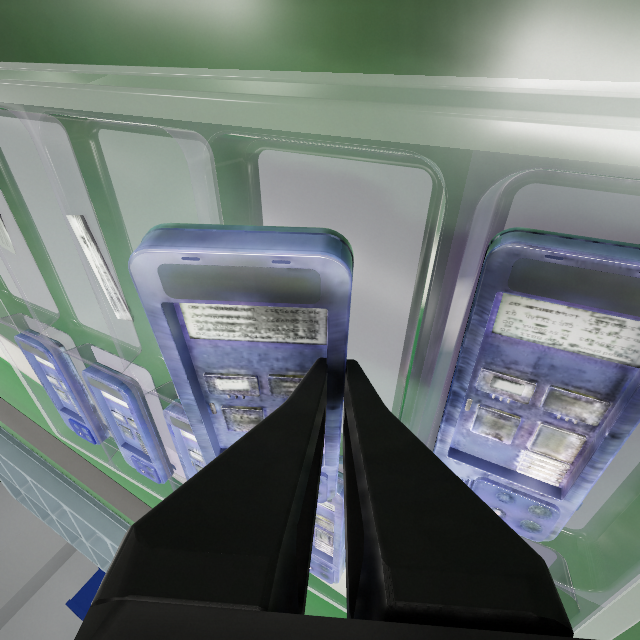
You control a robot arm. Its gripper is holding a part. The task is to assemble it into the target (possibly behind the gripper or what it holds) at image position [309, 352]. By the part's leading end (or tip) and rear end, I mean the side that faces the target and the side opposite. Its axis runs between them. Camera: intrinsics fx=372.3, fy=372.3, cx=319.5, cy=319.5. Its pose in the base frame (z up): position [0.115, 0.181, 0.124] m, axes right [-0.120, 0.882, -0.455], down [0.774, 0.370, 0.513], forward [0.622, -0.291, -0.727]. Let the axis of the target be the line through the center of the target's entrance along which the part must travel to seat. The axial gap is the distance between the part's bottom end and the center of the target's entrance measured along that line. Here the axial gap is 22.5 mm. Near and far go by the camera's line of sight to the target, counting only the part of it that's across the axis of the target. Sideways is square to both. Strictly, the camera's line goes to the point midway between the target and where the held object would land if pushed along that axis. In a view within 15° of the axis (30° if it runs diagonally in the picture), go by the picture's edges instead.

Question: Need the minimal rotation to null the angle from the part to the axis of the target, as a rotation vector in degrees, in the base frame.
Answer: [24, -3, 0]
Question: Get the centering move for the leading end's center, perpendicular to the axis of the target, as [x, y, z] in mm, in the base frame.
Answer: [0.8, 1.1, 0.0]
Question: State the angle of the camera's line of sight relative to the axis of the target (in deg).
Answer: 48.2°
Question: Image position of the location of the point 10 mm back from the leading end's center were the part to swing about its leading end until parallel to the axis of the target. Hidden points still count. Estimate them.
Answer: (262, 404)
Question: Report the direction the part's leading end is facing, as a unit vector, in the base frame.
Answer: [-0.05, -0.41, -0.91]
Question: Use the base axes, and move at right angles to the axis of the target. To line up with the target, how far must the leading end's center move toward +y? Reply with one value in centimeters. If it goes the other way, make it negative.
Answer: +0.11
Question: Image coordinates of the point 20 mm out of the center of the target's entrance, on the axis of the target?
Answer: (283, 383)
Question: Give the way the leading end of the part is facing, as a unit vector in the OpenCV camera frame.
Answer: [0.06, -0.66, 0.75]
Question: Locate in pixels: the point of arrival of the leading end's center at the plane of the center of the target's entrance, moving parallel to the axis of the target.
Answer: (307, 350)
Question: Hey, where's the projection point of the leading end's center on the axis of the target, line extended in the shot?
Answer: (280, 388)
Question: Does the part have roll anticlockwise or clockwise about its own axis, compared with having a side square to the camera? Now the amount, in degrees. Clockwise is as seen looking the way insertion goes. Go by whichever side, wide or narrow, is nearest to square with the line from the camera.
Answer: Anticlockwise, 10.5°
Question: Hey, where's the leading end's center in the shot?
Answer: (277, 385)
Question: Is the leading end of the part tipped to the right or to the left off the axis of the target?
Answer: Left
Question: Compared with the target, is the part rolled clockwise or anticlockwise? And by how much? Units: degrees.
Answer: Clockwise, 1.1°
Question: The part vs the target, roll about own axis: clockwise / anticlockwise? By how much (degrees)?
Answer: Clockwise, 1.1°
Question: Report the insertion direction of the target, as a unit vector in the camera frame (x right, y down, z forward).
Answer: [0.46, -0.51, 0.73]
